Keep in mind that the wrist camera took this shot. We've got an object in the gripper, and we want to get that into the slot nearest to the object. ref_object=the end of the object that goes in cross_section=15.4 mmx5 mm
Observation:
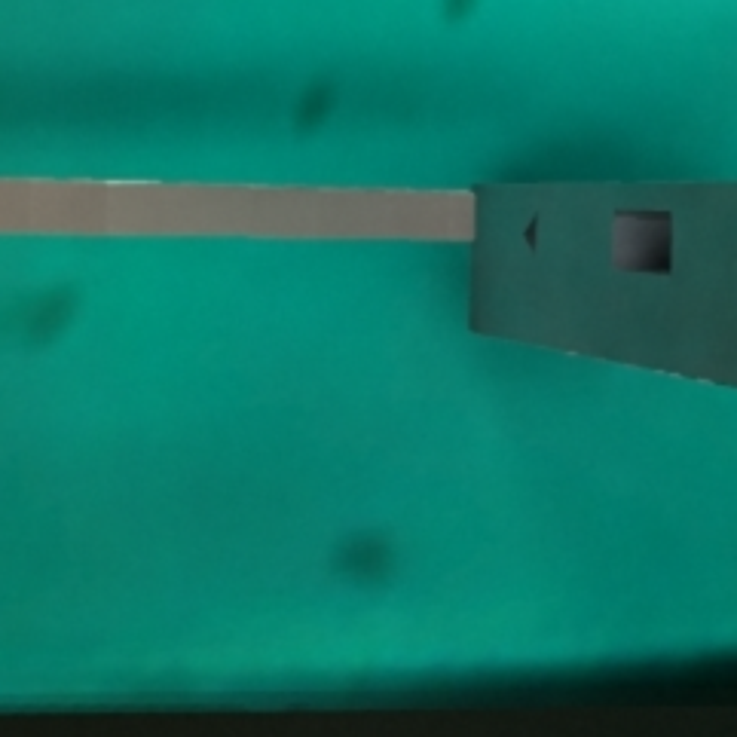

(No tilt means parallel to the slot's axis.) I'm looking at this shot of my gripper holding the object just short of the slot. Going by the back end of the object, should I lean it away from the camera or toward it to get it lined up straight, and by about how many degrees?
Away from the camera, 13.1°
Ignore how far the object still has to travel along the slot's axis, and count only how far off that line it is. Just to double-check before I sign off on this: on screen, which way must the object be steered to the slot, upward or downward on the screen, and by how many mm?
Downward, 2.3 mm
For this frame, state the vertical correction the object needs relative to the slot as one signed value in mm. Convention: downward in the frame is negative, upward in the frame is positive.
-2.3 mm
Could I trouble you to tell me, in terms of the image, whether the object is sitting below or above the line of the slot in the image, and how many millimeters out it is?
Above, 2.3 mm
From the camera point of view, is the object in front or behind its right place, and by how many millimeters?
In front, 2.6 mm
